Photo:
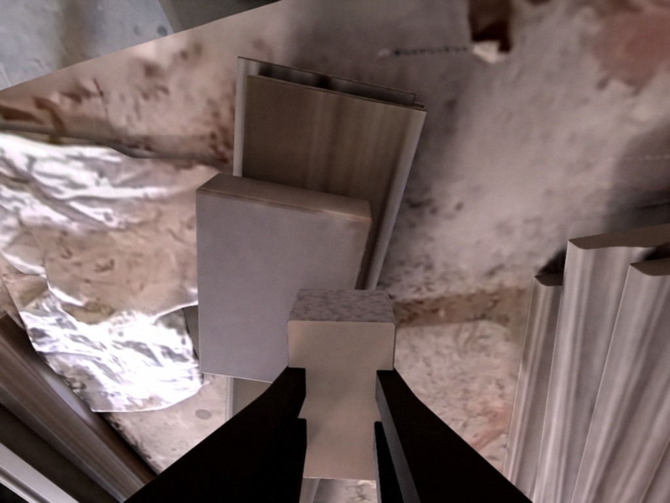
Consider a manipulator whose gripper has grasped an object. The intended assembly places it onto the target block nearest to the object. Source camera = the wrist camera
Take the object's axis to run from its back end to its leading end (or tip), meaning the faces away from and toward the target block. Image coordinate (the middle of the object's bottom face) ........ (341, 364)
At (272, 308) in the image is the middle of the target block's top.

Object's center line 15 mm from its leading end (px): (340, 395)
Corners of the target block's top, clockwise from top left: (193, 188), (373, 222), (328, 393), (198, 373)
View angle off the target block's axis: 40°
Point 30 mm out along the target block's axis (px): (255, 359)
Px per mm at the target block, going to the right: 2.2
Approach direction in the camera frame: [0.04, -0.48, 0.88]
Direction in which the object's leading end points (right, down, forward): [0.04, -0.30, 0.95]
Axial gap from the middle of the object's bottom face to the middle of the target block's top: 0.033 m
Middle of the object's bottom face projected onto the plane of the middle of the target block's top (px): (343, 305)
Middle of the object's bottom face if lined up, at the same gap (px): (253, 367)
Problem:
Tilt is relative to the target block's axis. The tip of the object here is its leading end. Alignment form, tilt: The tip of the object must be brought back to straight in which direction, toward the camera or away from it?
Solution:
The tip must be brought back 10° toward the camera.
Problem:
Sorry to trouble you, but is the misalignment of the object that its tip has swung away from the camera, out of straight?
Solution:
Yes
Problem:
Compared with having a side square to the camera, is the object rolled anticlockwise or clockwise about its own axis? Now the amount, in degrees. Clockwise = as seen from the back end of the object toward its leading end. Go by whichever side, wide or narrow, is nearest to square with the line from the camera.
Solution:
1° anticlockwise
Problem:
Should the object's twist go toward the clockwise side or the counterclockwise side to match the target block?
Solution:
clockwise
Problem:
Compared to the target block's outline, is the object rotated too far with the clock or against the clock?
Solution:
against
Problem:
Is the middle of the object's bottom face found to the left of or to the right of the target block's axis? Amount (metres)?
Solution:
0.031 m right
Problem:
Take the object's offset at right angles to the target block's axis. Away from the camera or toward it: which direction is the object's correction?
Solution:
Away from the camera.
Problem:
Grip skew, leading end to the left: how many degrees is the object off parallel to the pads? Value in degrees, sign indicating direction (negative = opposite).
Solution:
0
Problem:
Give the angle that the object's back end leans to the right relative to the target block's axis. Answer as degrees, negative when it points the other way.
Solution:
-2
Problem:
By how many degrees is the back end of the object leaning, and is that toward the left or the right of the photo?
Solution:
2°, toward the left.
